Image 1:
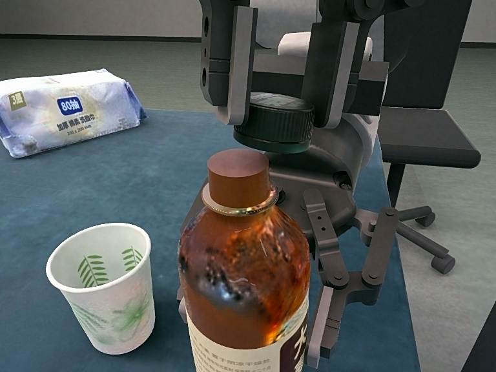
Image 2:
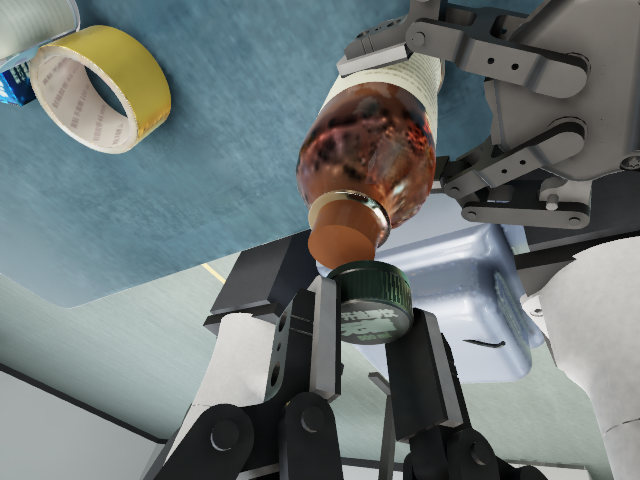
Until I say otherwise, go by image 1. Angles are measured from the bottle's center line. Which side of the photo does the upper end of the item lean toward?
The right.

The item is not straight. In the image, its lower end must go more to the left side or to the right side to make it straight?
right

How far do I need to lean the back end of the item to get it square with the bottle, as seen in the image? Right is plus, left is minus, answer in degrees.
-8°

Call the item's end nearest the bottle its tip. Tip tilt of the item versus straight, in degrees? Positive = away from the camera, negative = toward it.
-7°

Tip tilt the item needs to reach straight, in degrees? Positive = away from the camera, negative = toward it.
+7°

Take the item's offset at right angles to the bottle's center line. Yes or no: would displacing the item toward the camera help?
Yes

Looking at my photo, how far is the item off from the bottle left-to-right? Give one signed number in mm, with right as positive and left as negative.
+13.3 mm

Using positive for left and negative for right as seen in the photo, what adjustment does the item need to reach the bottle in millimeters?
+13.3 mm

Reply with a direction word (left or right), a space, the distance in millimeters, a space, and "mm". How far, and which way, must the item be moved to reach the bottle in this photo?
left 13.3 mm
